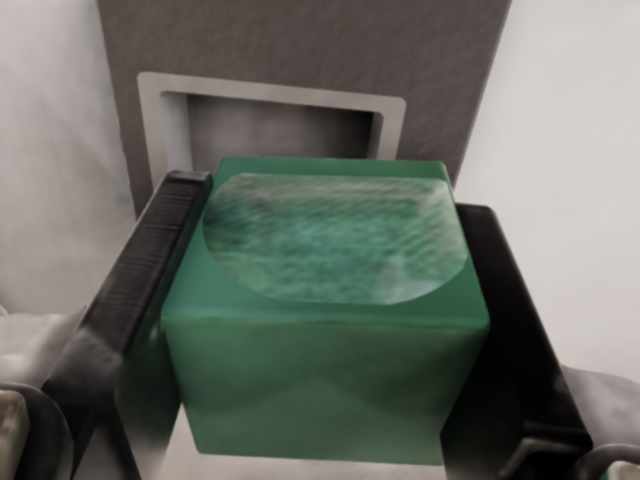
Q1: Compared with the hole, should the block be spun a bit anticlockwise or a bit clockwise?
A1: clockwise
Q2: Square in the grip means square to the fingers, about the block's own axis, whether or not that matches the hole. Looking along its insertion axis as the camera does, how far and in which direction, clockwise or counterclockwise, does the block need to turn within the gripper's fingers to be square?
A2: It needs to turn 5° clockwise in the fingers.
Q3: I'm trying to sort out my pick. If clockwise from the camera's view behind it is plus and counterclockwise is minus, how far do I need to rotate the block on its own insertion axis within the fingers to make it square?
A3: 5°
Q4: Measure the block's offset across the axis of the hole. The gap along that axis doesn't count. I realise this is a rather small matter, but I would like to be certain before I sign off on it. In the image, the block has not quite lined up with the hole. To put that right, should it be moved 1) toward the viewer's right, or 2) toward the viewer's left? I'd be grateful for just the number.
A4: 2
